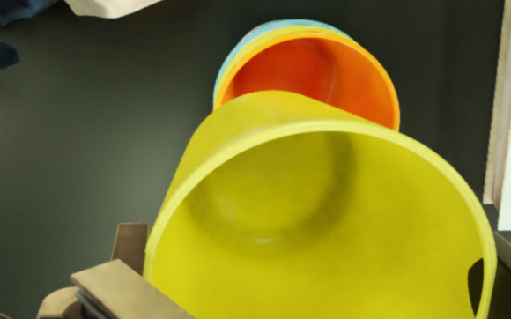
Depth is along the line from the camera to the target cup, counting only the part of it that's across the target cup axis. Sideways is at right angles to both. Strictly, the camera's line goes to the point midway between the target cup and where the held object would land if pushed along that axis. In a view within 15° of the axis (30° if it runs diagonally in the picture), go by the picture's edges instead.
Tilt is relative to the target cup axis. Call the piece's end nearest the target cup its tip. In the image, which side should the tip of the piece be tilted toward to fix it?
Right

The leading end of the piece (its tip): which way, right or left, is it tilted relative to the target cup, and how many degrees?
Left, 4°

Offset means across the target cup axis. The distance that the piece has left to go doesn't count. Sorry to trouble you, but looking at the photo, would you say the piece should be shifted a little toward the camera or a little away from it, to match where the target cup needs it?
away

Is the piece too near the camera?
Yes

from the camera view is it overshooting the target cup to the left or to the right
to the left
